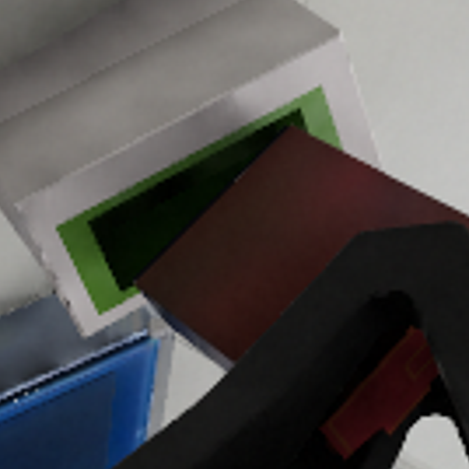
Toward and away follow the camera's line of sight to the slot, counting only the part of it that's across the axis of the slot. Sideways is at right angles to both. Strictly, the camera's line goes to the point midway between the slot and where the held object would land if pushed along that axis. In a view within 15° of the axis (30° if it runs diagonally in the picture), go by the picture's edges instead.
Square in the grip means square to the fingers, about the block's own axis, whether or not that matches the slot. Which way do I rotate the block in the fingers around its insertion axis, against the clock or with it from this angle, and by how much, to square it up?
With the clock, 11°

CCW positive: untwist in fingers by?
-11°

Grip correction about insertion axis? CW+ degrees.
+11°

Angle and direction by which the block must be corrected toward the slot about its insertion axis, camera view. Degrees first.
12° clockwise

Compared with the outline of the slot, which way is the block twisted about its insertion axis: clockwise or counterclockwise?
It's twisted counterclockwise.

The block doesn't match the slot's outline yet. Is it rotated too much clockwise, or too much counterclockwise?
It's rotated too much counterclockwise.

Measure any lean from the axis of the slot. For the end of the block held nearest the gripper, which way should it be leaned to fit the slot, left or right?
left

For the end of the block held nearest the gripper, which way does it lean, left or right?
right
